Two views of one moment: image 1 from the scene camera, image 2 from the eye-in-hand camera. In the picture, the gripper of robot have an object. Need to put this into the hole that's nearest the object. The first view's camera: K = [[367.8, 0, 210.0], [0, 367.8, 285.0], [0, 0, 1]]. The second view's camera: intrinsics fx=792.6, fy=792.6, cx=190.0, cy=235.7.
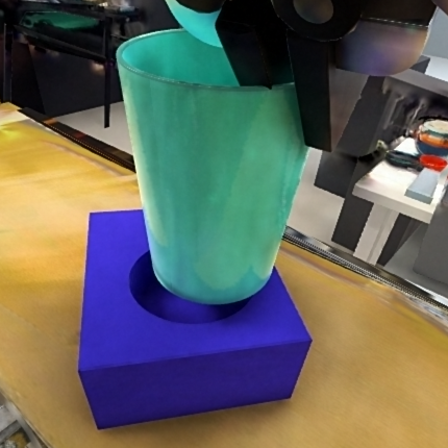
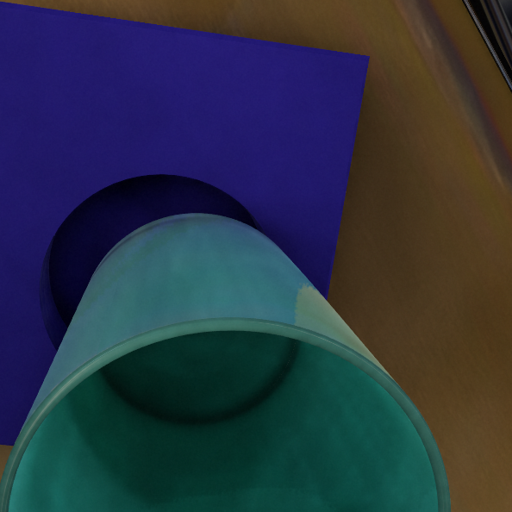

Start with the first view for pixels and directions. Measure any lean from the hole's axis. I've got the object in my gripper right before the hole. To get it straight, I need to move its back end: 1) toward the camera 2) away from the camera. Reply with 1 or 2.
2
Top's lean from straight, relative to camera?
2° toward the camera.
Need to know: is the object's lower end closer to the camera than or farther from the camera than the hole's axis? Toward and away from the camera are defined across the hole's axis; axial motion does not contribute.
Closer
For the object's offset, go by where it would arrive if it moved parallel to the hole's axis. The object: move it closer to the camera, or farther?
Farther
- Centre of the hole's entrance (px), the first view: (192,276)
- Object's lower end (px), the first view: (212,262)
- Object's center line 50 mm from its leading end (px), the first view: (219,117)
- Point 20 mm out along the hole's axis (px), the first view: (193,231)
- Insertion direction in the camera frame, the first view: [-0.05, 0.73, 0.68]
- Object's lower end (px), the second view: (195,321)
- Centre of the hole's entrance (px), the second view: (160,293)
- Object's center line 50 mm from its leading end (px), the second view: (214,451)
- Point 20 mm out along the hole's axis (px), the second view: (164,323)
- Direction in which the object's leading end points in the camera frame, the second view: [-0.04, -0.22, 0.97]
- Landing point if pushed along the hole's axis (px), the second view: (192,309)
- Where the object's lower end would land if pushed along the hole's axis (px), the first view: (211,279)
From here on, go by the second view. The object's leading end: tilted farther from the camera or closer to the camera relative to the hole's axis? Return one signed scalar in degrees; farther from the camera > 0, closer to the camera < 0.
-1
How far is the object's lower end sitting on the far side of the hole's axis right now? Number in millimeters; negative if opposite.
4.5
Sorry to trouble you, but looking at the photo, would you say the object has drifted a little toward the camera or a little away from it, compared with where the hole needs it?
away
